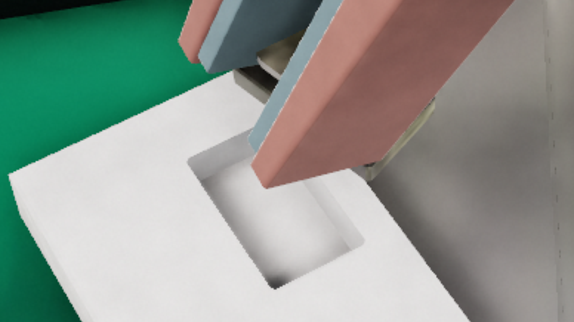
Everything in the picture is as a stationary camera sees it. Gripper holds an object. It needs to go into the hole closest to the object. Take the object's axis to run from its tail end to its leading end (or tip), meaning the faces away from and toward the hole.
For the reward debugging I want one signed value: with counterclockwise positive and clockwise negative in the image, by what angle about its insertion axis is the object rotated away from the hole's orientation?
18°
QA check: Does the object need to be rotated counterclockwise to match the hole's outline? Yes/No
No
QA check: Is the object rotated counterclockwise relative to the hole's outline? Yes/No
Yes
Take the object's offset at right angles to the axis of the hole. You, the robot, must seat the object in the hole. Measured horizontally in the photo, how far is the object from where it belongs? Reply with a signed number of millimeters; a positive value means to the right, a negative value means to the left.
+8.6 mm
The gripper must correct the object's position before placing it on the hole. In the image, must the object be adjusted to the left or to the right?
To the left
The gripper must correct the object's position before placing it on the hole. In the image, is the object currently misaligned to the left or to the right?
To the right
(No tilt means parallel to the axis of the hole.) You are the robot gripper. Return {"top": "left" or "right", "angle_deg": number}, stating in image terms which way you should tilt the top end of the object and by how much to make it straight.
{"top": "right", "angle_deg": 3}
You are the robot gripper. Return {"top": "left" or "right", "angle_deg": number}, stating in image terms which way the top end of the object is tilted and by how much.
{"top": "left", "angle_deg": 3}
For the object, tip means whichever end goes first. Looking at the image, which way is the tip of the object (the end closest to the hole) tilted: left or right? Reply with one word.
right
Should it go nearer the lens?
Yes
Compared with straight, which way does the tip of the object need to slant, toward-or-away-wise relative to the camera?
Toward the camera
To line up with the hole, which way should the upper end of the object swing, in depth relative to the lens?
Away from the lens
